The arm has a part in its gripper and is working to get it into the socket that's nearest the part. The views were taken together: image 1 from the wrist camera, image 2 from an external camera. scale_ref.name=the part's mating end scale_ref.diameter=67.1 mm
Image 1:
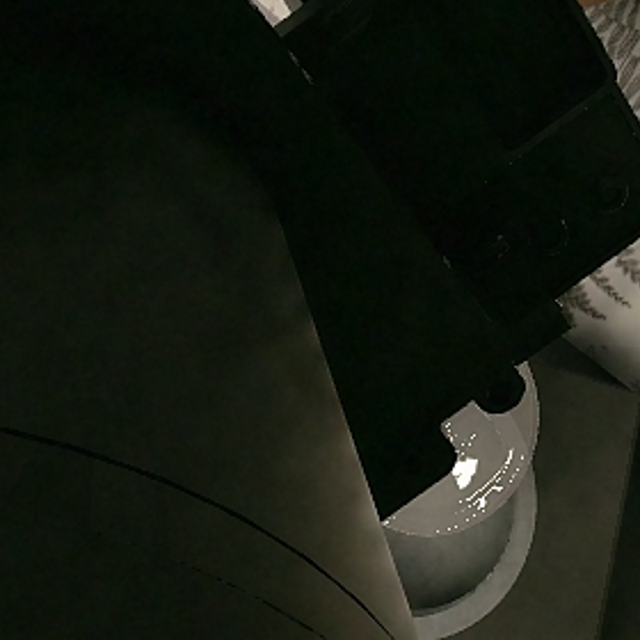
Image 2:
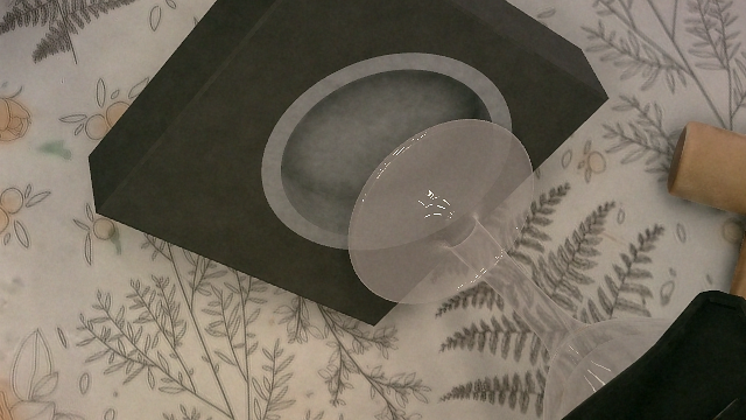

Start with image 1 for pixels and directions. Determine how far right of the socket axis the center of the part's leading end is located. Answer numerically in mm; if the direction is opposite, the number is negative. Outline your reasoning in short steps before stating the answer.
Leading end at [428, 413], socket at [400, 486]
Gap along the axis ≈ 10.3 mm
Pushed straight in, it lands at [431, 415]
Its miss has a component of 34.3 px right
Scale that way ≈ 3.23 px/mm
Offset = 34.3 / 3.23 = 10.6 mm
So: +10.6
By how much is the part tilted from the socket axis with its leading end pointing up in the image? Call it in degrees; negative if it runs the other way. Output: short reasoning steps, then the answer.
Leading end at [428, 413]
10 mm back along its center line: [417, 404]
If it were straight, that would be at [425, 410]
The difference has a component of 5.9 px up in the image
At about 3.62 px/mm, that's 5.9 / 3.62 = 1.6 mm
Its rear end leans asin(1.6 / 10) = 9° that way, so its leading end points down in the image
So: -9
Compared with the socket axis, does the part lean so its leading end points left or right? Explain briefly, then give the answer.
Leading end at [428, 413]
10 mm back along its center line: [417, 404]
If it were straight, that would be at [425, 410]
The difference has a component of 8.0 px left
At about 3.41 px/mm, that's 8.0 / 3.41 = 2.3 mm
Its rear end leans asin(2.3 / 10) = 13° that way, so its leading end points right
So: right
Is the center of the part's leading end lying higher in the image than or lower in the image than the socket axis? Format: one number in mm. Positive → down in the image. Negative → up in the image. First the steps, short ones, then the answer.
Leading end at [428, 413], socket at [400, 486]
Gap along the axis ≈ 10.3 mm
Pushed straight in, it lands at [431, 415]
Its miss has a component of 70.7 px up in the image
Scale that way ≈ 3.5 px/mm
Offset = 70.7 / 3.5 = 20.2 mm
So: -20.2
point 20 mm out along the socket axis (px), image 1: [391, 486]
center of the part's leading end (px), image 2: [440, 212]
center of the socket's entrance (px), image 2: [388, 157]
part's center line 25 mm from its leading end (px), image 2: [481, 252]
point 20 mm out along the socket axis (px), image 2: [404, 200]
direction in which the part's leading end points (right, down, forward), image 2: [-0.45, -0.49, 0.74]
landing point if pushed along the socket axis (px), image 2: [432, 190]
